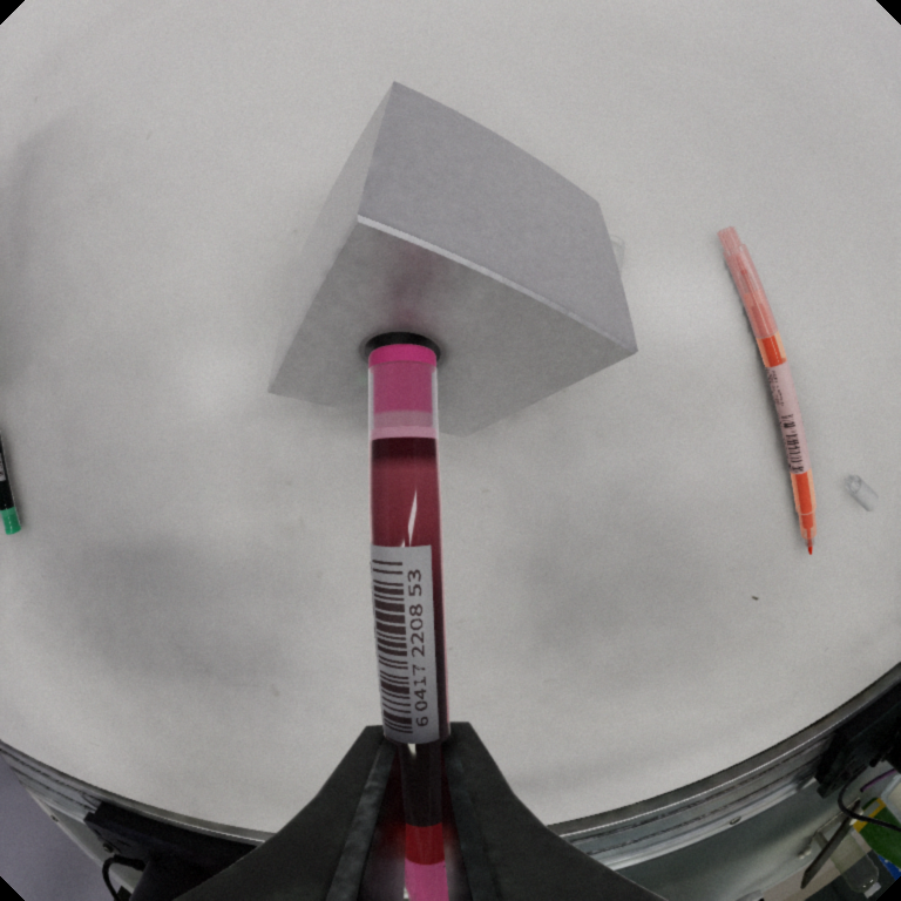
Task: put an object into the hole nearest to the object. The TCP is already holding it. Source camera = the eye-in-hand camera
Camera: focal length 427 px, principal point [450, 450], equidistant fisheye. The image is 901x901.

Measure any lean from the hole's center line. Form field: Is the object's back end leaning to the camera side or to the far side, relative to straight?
The back end leans 14° to the far side.
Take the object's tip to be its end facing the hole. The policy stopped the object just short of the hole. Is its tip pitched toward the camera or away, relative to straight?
Its tip is pitched toward the camera.
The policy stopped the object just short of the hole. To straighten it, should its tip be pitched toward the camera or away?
Its tip should be pitched away from the camera.
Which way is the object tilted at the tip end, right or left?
Left
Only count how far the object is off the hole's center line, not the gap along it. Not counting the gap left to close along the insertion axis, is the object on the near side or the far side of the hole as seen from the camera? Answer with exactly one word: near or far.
near
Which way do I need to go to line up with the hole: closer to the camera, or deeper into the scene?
Deeper into the scene.
